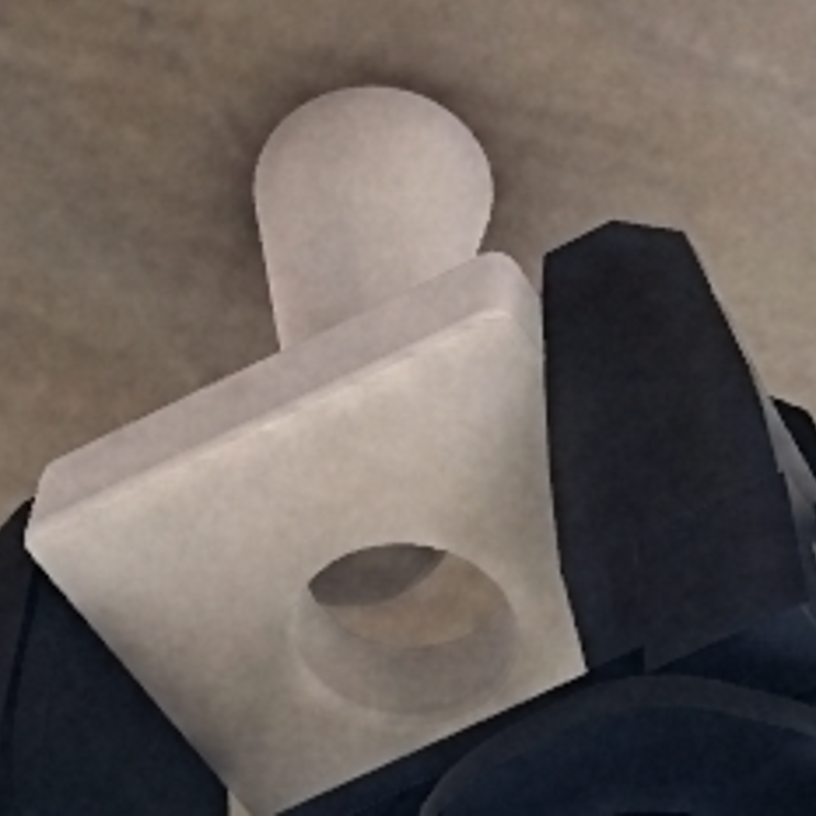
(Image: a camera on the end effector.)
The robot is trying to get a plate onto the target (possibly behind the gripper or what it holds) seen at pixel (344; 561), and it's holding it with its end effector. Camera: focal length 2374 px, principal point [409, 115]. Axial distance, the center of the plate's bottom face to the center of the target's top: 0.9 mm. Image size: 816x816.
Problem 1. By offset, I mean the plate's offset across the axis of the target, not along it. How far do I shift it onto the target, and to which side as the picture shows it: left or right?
5.7 mm to the left
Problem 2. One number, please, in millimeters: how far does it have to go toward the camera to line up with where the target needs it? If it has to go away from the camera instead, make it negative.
-1.8 mm
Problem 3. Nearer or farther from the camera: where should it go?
farther
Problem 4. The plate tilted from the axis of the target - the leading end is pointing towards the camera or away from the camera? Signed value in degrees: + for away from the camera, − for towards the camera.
0
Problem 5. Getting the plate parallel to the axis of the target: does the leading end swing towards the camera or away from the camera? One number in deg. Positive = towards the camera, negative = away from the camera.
0
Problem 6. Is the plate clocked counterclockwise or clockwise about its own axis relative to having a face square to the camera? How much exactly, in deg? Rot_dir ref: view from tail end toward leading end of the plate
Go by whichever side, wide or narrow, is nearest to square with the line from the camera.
Counterclockwise, 34°
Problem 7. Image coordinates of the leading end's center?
[414, 554]
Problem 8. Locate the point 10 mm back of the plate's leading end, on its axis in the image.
[409, 635]
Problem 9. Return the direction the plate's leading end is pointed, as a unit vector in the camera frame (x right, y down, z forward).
[0.04, -0.47, 0.88]
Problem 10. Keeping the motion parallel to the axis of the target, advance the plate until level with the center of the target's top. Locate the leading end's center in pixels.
[414, 548]
